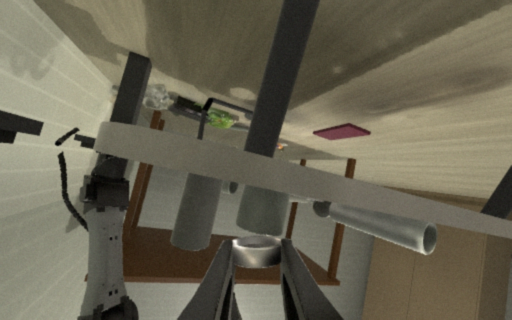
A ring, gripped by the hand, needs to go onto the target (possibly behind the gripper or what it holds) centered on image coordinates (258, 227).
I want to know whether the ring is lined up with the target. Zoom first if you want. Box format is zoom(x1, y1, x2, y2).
zoom(200, 170, 320, 290)
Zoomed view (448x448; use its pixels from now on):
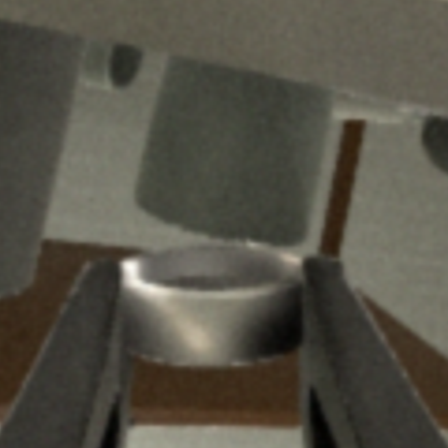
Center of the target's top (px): (219, 214)
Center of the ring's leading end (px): (211, 266)
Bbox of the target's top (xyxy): [132, 186, 307, 247]
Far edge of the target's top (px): (224, 195)
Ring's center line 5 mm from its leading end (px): (212, 305)
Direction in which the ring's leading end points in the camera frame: [-0.01, -0.99, 0.15]
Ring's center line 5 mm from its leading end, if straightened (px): (203, 304)
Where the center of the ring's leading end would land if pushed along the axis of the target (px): (219, 228)
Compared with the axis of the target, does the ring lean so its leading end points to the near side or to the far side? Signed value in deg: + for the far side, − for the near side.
3
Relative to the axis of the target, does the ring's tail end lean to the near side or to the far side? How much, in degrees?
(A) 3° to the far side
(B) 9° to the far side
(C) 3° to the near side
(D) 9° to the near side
C
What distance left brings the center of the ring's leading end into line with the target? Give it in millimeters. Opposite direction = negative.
0
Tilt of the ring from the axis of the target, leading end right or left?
Left
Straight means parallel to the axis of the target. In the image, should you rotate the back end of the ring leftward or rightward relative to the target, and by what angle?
Leftward, 13°
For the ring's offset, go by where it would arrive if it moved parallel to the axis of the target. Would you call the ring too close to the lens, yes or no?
Yes
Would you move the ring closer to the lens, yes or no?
No
